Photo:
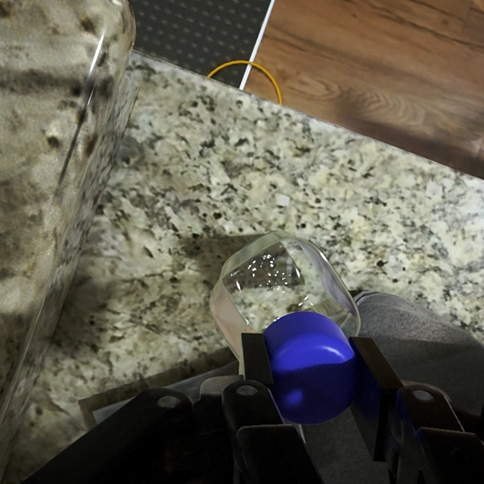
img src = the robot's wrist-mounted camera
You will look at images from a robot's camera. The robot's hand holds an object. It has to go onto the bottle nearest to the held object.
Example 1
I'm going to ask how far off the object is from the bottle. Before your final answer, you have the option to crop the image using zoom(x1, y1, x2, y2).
zoom(210, 270, 370, 430)
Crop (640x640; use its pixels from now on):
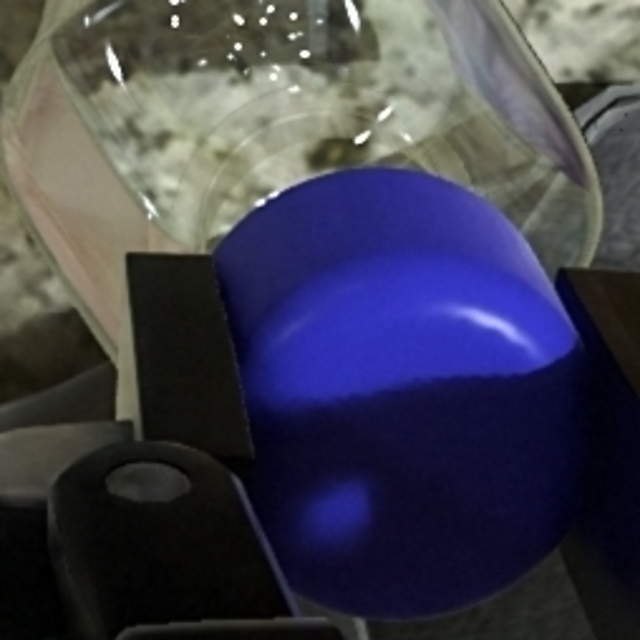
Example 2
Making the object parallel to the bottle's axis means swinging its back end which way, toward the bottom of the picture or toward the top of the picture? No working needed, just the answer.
up
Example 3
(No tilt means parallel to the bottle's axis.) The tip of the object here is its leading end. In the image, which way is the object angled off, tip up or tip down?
Tip up
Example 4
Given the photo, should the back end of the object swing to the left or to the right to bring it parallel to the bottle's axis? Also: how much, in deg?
left, 4°
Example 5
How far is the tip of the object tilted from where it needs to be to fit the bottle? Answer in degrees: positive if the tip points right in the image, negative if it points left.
-4°
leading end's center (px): [367, 341]
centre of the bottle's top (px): [338, 271]
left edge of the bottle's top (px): [202, 270]
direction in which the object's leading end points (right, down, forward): [-0.05, -0.24, 0.97]
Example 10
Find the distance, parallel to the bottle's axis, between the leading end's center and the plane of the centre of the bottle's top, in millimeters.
Hard to tell when looking along the axis: probably 7 to 27 mm. A look from the side would help.
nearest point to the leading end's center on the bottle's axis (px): [362, 336]
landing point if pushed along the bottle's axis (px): [342, 275]
